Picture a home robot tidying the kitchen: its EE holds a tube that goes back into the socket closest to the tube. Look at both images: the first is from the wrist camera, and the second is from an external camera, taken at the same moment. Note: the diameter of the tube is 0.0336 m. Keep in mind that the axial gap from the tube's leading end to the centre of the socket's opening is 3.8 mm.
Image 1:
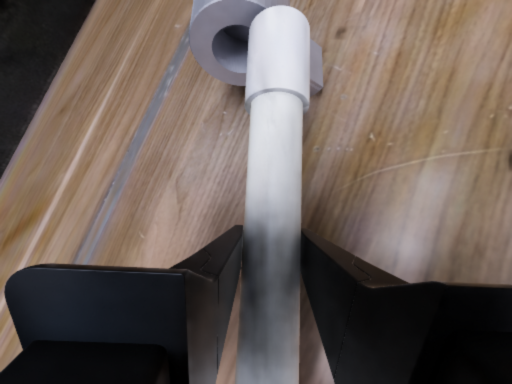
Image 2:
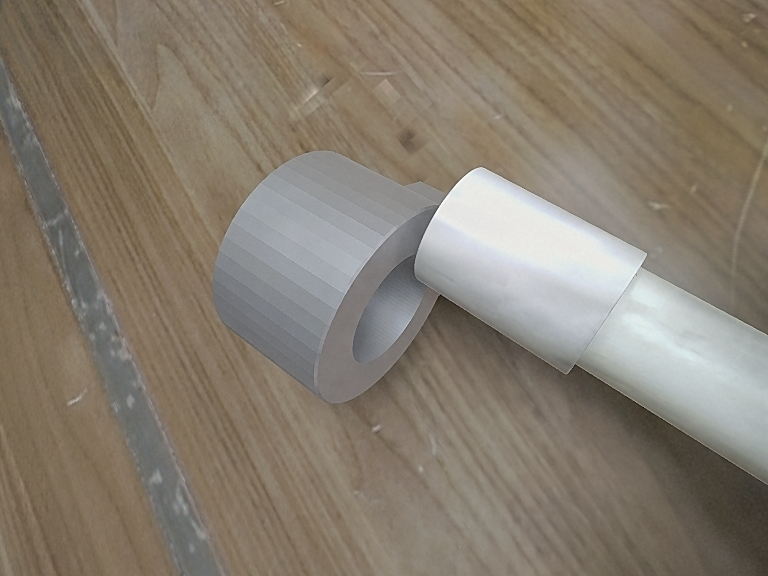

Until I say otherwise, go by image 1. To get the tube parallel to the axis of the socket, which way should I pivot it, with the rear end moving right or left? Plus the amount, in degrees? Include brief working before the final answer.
Leading end at (279, 35)
50 mm back along its center line: (276, 118)
If it were straight, that would be at (277, 114)
The difference has a component of 0.8 px left
At about 1.95 px/mm, that's 0.8 / 1.95 = 0.4 mm
Its rear end leans asin(0.4 / 50) = 0° that way
Answer: 0°

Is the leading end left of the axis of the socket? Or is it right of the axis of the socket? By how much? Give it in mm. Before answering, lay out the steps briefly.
Leading end at (279, 35), socket at (239, 51)
Gap along the axis ≈ 3.8 mm
Pushed straight in, it lands at (279, 30)
Its miss has a component of 38.1 px right
Scale that way ≈ 1.68 px/mm
Offset = 38.1 / 1.68 = 22.7 mm
Answer: right, 22.7 mm

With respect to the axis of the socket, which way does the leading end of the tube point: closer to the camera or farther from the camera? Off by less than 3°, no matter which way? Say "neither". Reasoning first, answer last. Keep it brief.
If it were straight, the tube would be seen about 41° from end-on
It's seen about 45° from end-on
Its rear end leans 45 - 41 = 4° farther from the camera, so its leading end points closer to the camera
Answer: closer

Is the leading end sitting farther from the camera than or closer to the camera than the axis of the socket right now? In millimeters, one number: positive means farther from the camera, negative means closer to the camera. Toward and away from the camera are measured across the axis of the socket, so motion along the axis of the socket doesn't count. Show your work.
Image 1: leading end at (279, 35), socket at (239, 51)
Image 2: leading end at (451, 225), socket at (393, 309)
Let g be the gap along the axis, d the offset away from image 1's camera, and s the offset to the right in image 1
s ≈ 22.8 mm
In image 1 it looks -10.3 mm out along the axis: 0.69 g + 0.72 d - 0.07 s = -10.3
In image 2 it looks 1.2 mm out along the axis: 0.93 g + 0.33 d + 0.13 s = 1.2
Solving: g = 3.6 mm, d = -15.6 mm
Answer: -15.6
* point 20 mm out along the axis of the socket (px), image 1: (238, 78)
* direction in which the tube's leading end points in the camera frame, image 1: [0.05, -0.98, 0.17]
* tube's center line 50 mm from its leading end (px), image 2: (629, 329)
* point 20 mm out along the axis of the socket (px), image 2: (453, 347)
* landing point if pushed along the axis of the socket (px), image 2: (439, 219)
